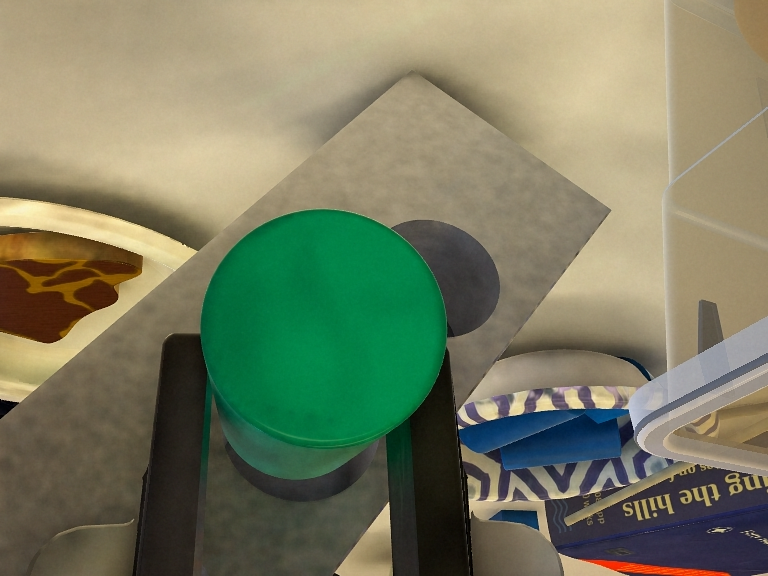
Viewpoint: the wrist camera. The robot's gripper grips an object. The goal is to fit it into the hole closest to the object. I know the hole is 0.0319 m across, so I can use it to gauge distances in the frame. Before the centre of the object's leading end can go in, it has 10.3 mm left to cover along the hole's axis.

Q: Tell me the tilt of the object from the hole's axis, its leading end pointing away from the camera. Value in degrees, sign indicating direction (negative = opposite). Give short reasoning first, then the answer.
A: If it were straight, the object would be seen about 24° from end-on
It's seen about 9° from end-on
Its back end leans 24 - 9 = 15° towards the camera, so its leading end points away from the camera
So: 15

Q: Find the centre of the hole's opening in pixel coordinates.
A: [302, 422]

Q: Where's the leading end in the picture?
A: [297, 399]

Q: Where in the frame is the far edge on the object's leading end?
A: [322, 327]

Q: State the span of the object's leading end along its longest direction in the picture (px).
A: 158 px

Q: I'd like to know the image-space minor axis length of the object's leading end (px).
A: 155 px

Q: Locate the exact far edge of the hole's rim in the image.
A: [324, 354]

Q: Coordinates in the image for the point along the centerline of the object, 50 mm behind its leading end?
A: [319, 343]

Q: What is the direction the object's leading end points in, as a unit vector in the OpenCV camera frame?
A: [-0.16, 0.28, 0.95]

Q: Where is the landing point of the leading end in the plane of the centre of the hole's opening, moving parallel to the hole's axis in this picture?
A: [291, 419]

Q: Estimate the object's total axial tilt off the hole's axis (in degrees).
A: 15 deg
